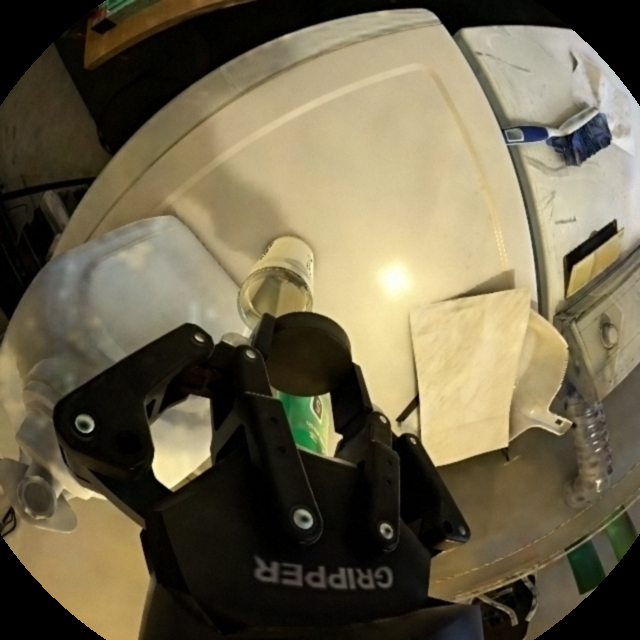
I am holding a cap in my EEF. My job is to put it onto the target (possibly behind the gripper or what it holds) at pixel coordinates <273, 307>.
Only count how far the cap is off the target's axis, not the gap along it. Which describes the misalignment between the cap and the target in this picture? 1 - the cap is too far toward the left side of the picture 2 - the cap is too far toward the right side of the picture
2
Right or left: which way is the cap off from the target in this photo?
It's off to the right.
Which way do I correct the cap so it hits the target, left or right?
left
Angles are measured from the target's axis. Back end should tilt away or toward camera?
toward
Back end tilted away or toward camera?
away
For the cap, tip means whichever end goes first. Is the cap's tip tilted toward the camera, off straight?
Yes.
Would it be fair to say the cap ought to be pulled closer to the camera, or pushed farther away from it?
pulled
